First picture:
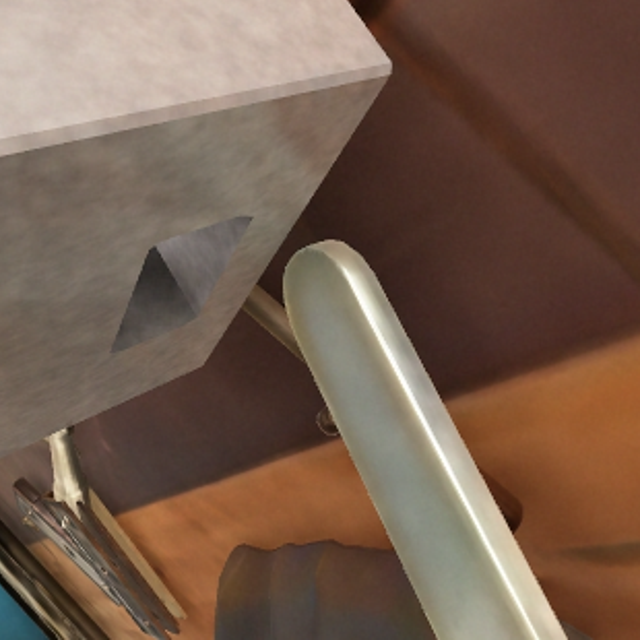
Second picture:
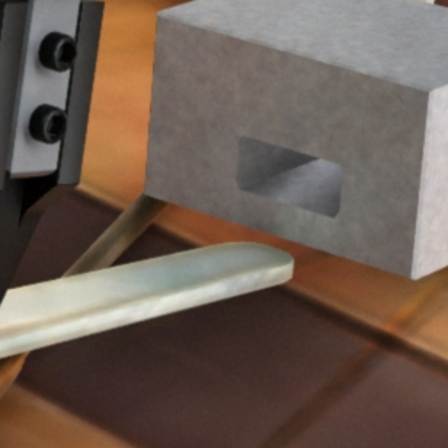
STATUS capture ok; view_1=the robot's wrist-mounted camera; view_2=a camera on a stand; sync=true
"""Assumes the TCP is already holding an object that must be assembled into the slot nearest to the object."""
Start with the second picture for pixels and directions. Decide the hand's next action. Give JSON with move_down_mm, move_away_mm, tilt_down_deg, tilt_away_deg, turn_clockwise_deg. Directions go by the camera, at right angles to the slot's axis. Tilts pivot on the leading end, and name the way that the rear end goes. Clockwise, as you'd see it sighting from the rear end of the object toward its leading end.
{"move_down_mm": -11.4, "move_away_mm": -7.8, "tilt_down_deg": 6, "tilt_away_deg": -2, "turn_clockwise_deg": 0}
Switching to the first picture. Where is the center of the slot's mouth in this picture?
x=176, y=289
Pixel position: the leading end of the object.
x=304, y=250
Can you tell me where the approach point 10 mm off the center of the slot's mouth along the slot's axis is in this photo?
x=233, y=386
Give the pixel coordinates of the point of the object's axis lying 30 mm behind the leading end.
x=446, y=534
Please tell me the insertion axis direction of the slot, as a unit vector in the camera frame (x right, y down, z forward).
[-0.54, -0.82, 0.21]
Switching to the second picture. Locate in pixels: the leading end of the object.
x=277, y=257
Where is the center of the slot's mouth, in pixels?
x=288, y=176
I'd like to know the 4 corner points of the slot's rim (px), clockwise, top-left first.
x=239, y=134, x=343, y=165, x=338, y=219, x=235, y=187
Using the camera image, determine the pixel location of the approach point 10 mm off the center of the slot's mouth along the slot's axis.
x=253, y=190
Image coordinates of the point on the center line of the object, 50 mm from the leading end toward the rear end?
x=68, y=308
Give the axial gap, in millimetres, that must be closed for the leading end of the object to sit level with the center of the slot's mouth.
0.7 mm
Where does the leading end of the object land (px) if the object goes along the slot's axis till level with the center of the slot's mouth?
x=279, y=256
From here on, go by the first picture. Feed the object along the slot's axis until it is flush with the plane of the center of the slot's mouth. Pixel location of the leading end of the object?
x=300, y=244
